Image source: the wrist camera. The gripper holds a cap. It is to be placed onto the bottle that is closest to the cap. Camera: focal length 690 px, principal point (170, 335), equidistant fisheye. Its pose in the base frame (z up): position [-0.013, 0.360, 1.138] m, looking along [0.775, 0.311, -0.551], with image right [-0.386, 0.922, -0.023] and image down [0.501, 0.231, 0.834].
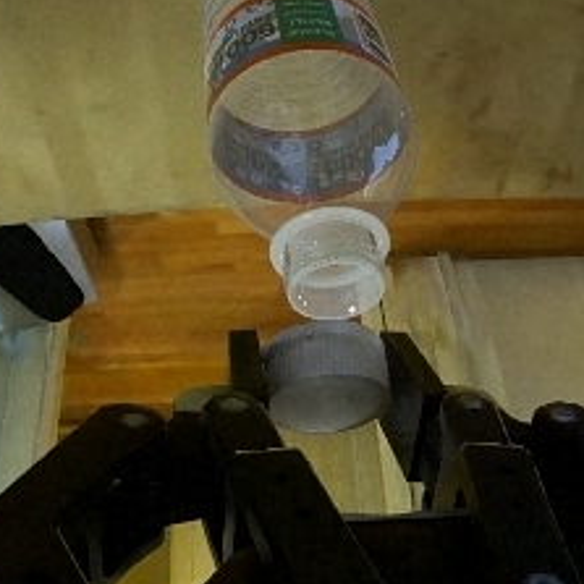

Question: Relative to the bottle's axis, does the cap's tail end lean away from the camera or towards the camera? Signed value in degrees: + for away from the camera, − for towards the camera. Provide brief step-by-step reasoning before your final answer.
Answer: If it were straight, the cap would be seen about 59° from end-on
It's seen about 58° from end-on
Its tail end leans 59 - 58 = 1° towards the camera, so its leading end points away from the camera
Answer: -1
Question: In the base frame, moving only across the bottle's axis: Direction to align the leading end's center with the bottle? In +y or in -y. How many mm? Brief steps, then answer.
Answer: Move right ≈ 5.6 mm, along [-0.61, 0.79, 0.00]
Move away from the camera ≈ -2.1 mm, along [0.79, 0.61, 0.00]
y: 5.6 × 0.79 + -2.1 × 0.61 = 3.1 mm
Answer: +y, 3.1 mm
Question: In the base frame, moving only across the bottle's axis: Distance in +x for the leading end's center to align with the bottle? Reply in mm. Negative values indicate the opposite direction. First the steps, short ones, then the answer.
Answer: Move right ≈ 5.6 mm, along [-0.61, 0.79, 0.00]
Move away from the camera ≈ -2.1 mm, along [0.79, 0.61, 0.00]
x: 5.6 × -0.61 + -2.1 × 0.79 = -5.1 mm
Answer: -5.1
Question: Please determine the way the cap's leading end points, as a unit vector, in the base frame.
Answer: [0.02, 0.00, -1.00]
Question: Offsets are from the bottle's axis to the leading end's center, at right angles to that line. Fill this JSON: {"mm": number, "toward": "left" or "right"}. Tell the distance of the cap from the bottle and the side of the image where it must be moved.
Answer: {"mm": 5.6, "toward": "right"}
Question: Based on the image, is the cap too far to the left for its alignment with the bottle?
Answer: Yes
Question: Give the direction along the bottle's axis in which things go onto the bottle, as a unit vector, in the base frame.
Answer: [0.00, 0.00, -1.00]
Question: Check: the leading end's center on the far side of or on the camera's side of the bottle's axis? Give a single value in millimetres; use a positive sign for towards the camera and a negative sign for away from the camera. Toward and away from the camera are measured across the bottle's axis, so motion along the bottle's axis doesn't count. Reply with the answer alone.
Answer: -2.1
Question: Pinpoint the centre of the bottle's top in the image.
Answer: (336, 292)
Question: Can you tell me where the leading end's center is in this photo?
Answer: (321, 354)
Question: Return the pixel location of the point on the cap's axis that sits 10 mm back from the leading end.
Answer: (326, 390)
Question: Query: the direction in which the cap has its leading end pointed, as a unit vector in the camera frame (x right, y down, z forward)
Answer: [0.02, -0.82, 0.56]
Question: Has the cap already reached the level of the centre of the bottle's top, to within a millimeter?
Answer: No
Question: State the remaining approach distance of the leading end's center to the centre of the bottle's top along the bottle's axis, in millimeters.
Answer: 16.1 mm
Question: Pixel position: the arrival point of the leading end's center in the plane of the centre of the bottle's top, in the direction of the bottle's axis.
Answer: (315, 300)
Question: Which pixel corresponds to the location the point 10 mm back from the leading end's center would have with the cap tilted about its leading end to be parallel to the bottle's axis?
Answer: (325, 390)
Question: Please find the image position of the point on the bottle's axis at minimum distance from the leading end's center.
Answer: (344, 346)
